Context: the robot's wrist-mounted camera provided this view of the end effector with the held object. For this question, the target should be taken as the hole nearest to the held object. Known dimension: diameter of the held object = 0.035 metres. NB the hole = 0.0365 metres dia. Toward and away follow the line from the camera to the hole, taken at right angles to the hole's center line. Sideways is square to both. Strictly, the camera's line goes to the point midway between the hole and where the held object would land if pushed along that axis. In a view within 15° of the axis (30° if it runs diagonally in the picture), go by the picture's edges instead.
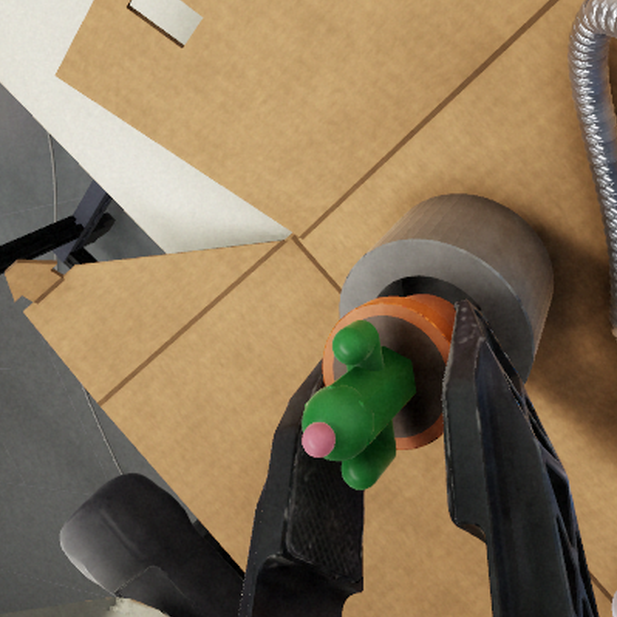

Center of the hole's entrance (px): (429, 333)
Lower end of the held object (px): (426, 341)
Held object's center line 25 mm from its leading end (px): (394, 371)
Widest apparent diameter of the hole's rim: 131 px
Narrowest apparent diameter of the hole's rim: 103 px
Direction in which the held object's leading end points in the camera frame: [0.40, -0.07, 0.91]
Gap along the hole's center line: 4.2 mm
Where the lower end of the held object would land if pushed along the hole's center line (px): (431, 334)
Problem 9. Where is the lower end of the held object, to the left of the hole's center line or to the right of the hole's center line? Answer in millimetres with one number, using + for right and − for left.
+0.5
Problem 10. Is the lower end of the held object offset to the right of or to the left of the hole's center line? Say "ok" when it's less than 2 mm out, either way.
ok
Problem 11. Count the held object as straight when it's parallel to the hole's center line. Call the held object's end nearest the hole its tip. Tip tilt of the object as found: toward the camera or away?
As found, the tip is tilted 14° away from the camera.
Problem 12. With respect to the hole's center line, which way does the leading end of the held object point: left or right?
Right
